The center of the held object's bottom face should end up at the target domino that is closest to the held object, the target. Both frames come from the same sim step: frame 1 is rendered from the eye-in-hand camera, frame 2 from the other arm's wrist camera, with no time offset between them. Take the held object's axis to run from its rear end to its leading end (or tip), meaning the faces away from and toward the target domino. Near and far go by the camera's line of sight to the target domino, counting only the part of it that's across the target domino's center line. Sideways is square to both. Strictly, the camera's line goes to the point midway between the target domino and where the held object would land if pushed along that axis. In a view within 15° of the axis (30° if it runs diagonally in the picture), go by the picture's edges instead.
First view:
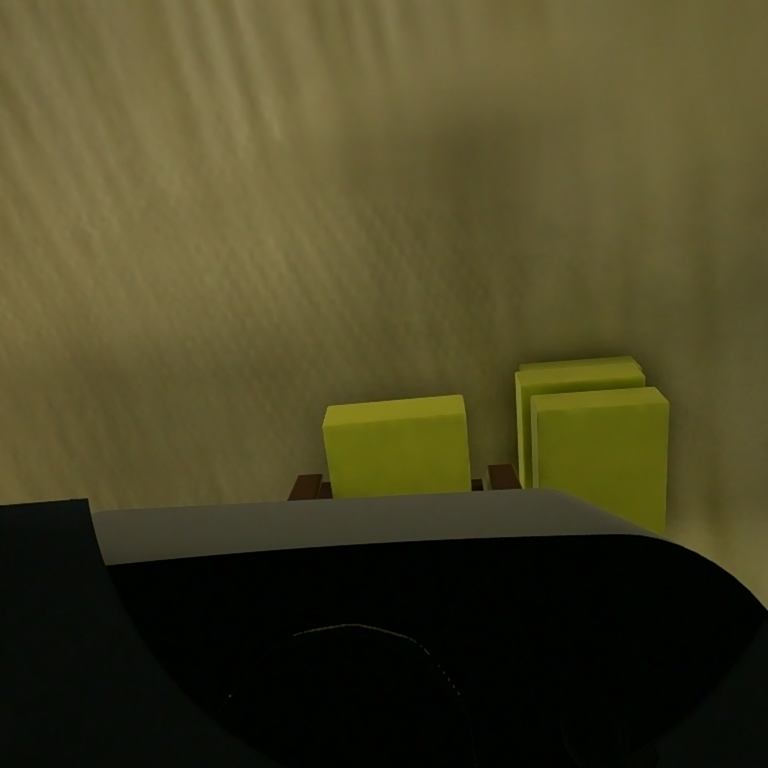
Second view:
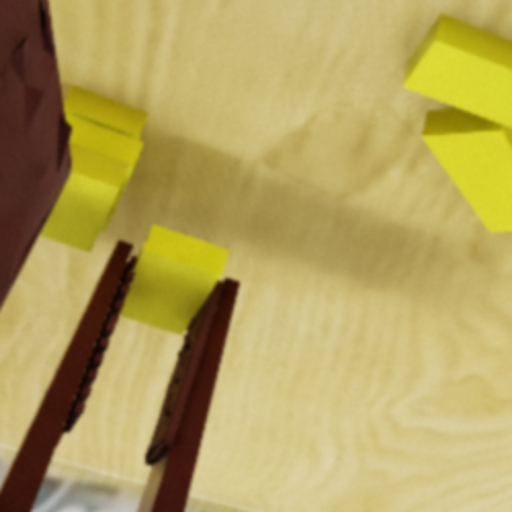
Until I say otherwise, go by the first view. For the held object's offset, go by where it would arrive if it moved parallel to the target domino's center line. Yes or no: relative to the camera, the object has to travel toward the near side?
No

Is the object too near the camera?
Yes

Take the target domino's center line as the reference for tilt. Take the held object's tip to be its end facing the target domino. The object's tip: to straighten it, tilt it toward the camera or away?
Away, by 2°.

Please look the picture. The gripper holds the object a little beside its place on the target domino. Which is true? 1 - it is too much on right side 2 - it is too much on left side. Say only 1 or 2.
2
